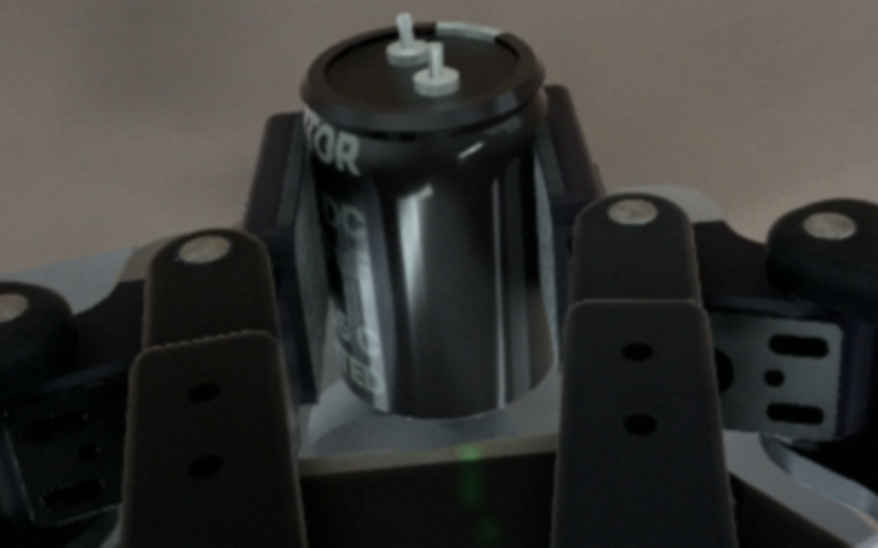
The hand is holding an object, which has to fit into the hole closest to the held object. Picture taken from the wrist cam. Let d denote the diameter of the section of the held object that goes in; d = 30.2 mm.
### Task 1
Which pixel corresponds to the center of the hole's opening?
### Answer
[416, 435]
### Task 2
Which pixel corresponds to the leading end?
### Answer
[448, 355]
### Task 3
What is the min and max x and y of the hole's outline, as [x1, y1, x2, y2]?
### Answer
[308, 366, 520, 515]
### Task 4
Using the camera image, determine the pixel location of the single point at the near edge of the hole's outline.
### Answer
[397, 511]
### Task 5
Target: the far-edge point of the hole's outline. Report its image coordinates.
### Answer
[432, 370]
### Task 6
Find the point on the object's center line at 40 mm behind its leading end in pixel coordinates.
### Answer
[425, 94]
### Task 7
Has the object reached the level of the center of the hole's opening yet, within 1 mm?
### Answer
no
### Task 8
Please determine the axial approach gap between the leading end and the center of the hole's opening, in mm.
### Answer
15.1 mm
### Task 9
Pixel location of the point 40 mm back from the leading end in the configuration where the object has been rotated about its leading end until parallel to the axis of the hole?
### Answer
[509, 103]
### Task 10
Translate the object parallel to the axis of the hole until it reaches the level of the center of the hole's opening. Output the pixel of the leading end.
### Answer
[428, 436]
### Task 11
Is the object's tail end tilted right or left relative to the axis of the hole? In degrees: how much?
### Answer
left, 15 deg
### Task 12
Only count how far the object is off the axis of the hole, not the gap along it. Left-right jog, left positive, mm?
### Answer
1.8 mm
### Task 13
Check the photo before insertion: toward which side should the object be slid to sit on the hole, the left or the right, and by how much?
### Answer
The left, 1.8 mm
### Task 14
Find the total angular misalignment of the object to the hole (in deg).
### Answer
15 deg
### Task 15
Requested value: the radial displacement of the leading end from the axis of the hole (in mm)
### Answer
1.8 mm
